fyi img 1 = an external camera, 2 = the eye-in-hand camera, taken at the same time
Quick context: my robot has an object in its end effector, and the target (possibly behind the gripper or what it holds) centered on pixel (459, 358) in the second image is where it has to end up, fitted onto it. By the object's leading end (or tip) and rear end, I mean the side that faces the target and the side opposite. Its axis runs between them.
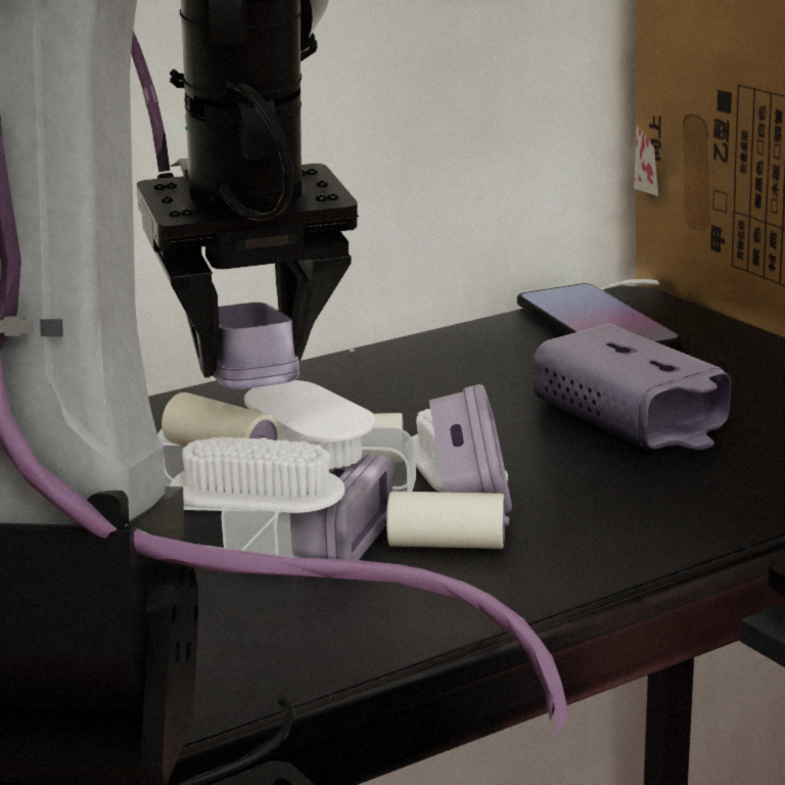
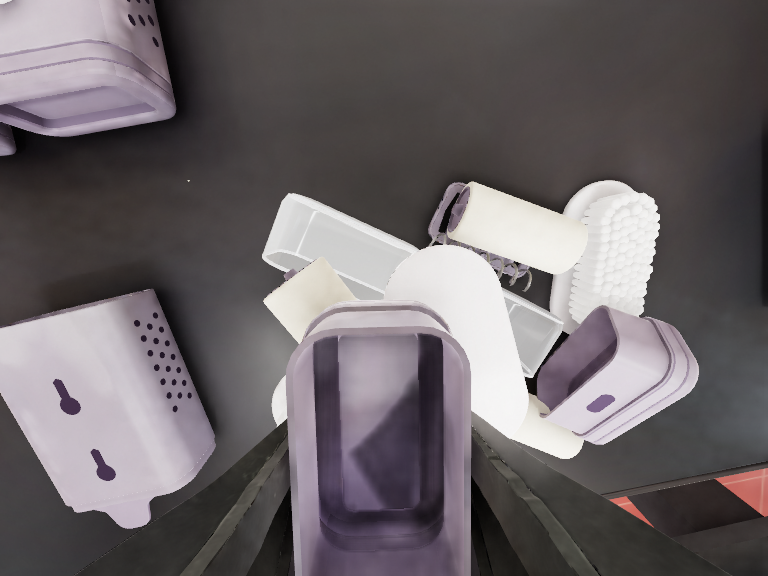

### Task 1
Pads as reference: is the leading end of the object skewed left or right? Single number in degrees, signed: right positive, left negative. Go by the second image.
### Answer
0

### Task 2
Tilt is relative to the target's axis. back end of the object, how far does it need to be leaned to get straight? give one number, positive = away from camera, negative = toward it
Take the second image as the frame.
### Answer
+8°

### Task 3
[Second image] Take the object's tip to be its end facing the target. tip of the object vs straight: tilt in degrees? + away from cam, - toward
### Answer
+8°

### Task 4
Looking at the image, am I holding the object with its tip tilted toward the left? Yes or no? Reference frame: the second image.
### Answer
Yes

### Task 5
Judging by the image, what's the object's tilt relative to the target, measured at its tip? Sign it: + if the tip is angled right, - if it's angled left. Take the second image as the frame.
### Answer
-3°

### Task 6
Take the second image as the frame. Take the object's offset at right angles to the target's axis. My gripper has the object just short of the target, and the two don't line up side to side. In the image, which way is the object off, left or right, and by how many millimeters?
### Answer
Left, 33 mm

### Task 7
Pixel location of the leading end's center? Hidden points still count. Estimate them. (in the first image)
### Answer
(250, 372)

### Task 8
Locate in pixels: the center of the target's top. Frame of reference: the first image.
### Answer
(308, 406)

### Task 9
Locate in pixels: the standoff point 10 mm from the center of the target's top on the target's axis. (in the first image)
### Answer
(307, 389)

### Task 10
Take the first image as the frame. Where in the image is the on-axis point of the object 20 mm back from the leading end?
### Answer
(246, 336)

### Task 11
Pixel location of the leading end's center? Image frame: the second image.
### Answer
(379, 413)

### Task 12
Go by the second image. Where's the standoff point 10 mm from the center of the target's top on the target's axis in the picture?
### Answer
(466, 370)

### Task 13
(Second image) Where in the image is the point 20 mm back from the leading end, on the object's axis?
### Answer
(380, 453)

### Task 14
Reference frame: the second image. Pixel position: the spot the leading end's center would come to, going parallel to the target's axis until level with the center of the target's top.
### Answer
(379, 371)

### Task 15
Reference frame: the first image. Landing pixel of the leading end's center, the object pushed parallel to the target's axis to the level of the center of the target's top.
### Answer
(253, 418)

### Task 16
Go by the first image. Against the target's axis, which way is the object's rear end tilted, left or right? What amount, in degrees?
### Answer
1° left

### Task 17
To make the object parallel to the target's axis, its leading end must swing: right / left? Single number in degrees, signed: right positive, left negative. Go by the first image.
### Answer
-1
